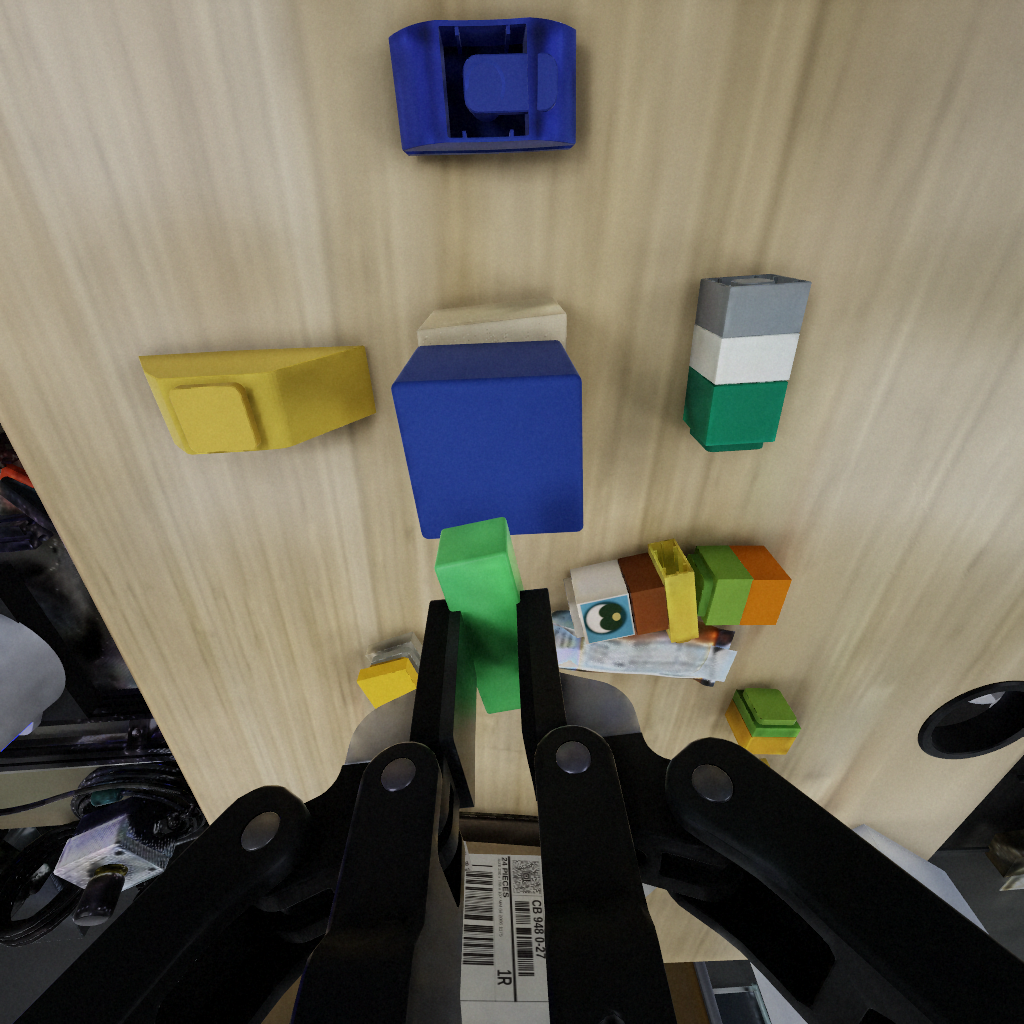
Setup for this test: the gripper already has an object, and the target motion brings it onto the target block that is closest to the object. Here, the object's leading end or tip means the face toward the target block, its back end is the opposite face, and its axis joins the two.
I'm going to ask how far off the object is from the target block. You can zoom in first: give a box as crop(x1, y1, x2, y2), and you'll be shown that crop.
crop(200, 250, 700, 750)
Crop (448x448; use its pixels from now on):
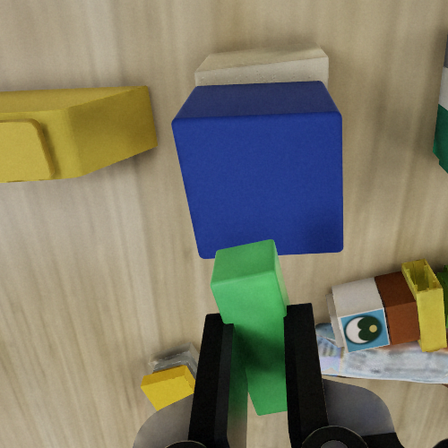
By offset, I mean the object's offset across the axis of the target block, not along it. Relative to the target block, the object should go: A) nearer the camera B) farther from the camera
A
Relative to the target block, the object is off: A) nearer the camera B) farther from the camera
B
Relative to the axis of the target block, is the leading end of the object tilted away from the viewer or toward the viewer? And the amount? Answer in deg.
0.2 degrees away
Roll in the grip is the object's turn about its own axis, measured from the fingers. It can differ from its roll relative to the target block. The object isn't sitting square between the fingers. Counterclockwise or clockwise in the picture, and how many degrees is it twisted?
Counterclockwise, 5.1°
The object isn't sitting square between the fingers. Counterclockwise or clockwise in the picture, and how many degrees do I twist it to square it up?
Clockwise, 5.1°
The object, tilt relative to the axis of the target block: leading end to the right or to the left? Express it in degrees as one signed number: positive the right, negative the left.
+0.2
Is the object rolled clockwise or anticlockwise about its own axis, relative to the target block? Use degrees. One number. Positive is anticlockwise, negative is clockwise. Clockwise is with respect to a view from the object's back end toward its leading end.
+7.1
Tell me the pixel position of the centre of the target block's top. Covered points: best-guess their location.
(264, 193)
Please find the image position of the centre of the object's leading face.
(265, 314)
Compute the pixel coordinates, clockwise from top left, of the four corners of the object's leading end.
(214, 249), (273, 237), (307, 368), (258, 377)
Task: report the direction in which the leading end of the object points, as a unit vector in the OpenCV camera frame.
[-0.04, -0.51, 0.86]
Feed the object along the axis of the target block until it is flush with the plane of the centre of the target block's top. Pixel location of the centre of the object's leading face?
(263, 249)
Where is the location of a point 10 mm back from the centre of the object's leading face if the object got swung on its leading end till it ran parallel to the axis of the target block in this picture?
(265, 338)
